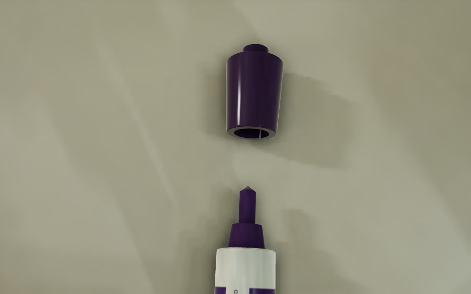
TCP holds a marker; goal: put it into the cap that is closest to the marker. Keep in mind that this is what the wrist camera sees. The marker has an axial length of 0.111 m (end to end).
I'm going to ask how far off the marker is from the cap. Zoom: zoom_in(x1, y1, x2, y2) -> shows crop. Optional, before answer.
zoom_in(160, 84, 370, 294)
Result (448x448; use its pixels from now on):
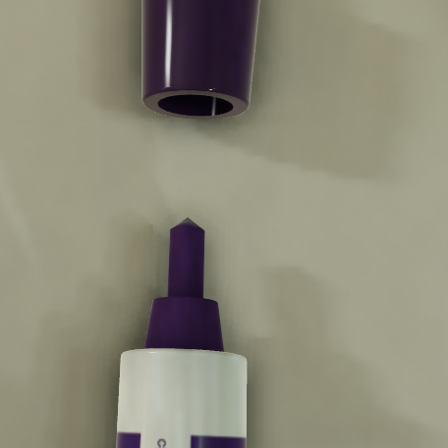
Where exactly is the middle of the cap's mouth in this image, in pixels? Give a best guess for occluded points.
(195, 105)
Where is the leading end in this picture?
(187, 217)
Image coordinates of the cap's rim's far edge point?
(194, 115)
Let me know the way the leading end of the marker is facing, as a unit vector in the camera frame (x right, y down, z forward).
[0.04, -0.93, 0.35]
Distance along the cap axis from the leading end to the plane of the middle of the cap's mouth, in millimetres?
16.7 mm
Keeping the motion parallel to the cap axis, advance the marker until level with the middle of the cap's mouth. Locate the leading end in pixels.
(193, 105)
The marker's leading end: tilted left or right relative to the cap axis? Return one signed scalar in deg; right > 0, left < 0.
-1
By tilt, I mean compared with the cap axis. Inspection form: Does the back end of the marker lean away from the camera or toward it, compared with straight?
The back end leans 7° toward the camera.
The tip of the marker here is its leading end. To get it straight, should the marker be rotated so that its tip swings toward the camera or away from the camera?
Toward the camera
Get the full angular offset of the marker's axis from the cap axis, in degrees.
7°
